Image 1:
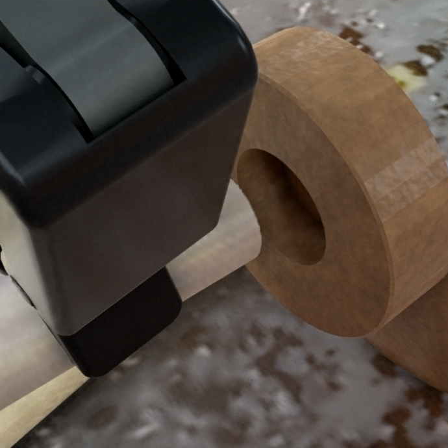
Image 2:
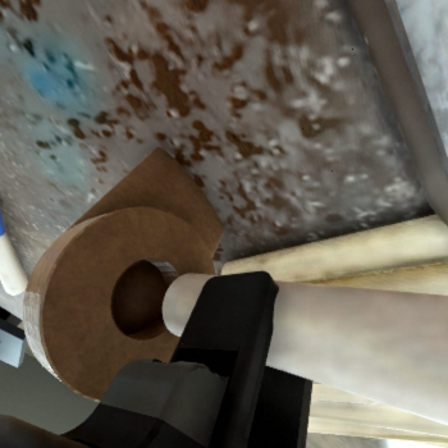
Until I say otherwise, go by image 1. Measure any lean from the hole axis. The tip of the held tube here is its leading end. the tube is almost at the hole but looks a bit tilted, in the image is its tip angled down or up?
its tip is angled down.

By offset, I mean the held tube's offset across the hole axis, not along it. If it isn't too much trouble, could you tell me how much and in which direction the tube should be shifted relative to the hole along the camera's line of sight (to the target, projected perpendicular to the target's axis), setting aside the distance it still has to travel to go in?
12.1 mm toward the camera

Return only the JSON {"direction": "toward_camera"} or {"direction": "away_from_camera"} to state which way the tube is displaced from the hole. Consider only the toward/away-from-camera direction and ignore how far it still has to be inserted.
{"direction": "away_from_camera"}

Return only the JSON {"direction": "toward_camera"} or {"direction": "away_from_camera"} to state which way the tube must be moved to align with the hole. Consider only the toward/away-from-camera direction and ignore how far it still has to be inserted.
{"direction": "toward_camera"}

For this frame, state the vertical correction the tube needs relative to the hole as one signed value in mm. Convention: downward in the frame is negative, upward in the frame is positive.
-4.8 mm

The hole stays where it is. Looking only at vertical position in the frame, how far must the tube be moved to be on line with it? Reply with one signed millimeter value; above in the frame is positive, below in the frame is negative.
-4.8 mm
